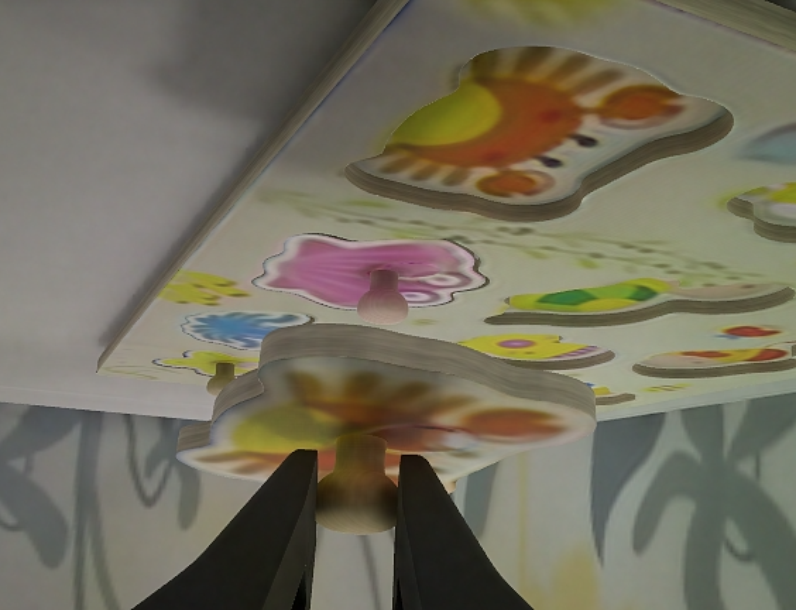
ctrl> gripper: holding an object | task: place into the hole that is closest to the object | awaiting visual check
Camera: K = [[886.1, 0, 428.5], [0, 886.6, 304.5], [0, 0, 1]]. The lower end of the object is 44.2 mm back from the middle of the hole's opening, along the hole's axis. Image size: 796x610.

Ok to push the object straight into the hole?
Not yet. Tilt the object's rear end 11 degrees away from the viewer, pivoting on its leading end. Move the object 21.1 mm to the right and 10.0 mm away from the viewer. Then guide it straight in.
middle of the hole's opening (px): (525, 154)
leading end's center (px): (372, 419)
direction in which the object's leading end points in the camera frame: [0.04, -0.90, 0.43]
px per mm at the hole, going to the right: 6.3
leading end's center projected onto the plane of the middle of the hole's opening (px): (389, 121)
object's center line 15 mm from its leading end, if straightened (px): (366, 532)
